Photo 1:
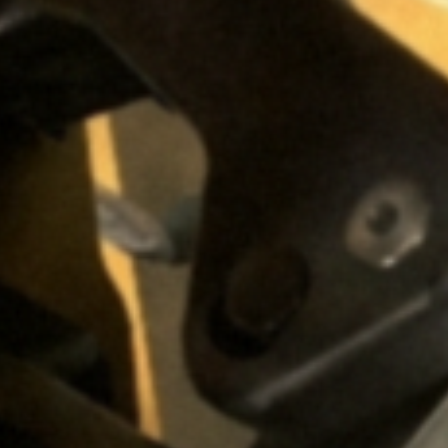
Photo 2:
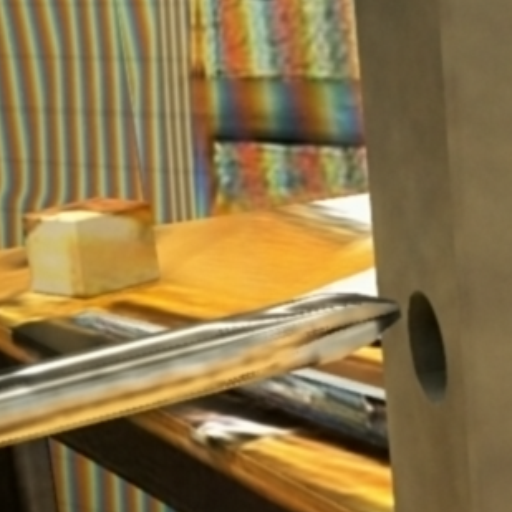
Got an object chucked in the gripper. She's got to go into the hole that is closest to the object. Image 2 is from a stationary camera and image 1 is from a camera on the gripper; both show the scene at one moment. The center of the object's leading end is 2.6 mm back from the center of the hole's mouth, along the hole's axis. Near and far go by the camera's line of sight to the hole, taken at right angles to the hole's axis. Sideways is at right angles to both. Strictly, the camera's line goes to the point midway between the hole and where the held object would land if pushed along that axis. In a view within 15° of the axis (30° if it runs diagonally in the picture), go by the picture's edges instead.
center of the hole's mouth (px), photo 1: x=184, y=230
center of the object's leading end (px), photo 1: x=170, y=255
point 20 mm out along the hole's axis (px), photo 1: x=89, y=174
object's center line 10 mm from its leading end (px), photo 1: x=122, y=224
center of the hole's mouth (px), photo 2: x=426, y=348
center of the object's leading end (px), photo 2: x=398, y=309
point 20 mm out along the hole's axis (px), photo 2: x=192, y=392
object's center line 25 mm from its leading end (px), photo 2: x=98, y=384
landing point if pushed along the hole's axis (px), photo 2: x=428, y=304
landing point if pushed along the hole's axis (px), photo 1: x=182, y=262

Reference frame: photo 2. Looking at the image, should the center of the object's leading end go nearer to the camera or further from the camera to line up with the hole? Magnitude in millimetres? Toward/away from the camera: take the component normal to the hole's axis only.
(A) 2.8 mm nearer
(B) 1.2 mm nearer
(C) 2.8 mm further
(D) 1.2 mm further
C

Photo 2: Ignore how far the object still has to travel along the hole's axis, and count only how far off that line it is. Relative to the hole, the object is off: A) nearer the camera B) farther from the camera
A

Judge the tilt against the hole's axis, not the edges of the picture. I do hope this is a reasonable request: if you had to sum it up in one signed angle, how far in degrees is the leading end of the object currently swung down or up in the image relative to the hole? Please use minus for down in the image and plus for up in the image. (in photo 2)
+4°

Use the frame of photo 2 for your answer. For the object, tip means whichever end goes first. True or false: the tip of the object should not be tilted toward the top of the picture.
True

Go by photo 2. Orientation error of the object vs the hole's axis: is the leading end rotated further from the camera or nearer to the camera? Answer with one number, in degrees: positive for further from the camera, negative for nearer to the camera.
-1

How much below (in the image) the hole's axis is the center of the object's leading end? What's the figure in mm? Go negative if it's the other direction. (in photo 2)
-3.7

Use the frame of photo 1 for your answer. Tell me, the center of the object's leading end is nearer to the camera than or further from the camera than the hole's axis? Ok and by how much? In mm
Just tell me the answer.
nearer, 2.6 mm

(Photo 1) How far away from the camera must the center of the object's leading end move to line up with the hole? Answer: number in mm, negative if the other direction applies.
+2.6

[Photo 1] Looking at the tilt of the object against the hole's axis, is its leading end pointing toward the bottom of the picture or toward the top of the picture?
down

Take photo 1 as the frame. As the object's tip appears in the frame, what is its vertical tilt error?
Tip tilted down
